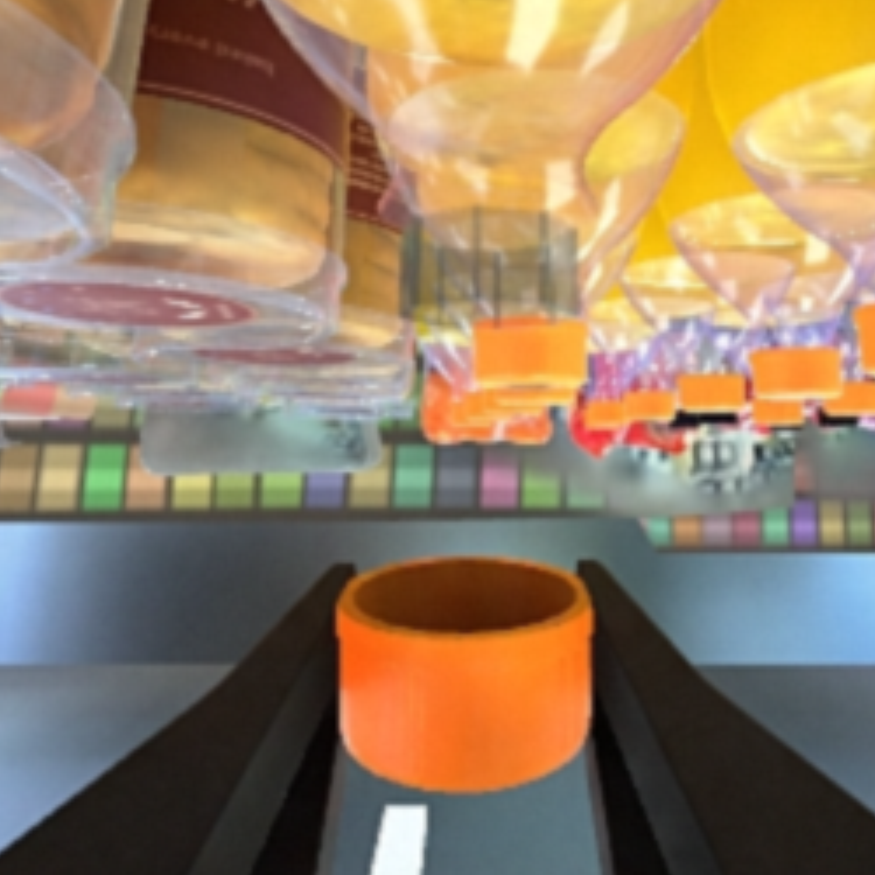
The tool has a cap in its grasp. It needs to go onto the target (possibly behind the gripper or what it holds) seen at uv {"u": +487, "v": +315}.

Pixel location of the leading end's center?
(465, 591)
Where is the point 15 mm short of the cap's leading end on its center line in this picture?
(465, 719)
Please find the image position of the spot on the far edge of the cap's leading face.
(466, 556)
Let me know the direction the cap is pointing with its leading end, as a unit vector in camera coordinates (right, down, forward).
[0.00, -0.99, 0.11]
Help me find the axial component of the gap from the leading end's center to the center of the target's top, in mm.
35.8 mm
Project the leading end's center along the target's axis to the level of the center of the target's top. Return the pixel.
(468, 306)
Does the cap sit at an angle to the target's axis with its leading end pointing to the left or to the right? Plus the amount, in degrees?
Left, 1 deg
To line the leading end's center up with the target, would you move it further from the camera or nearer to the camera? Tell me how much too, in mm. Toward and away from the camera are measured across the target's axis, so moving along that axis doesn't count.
Unclear from this view: probably between 2.0 mm nearer and 11.0 mm further. I'd look again from closer, or from another side.
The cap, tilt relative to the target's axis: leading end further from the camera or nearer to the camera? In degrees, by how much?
Nearer, 8 deg
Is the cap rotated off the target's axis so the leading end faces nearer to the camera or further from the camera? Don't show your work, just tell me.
Nearer
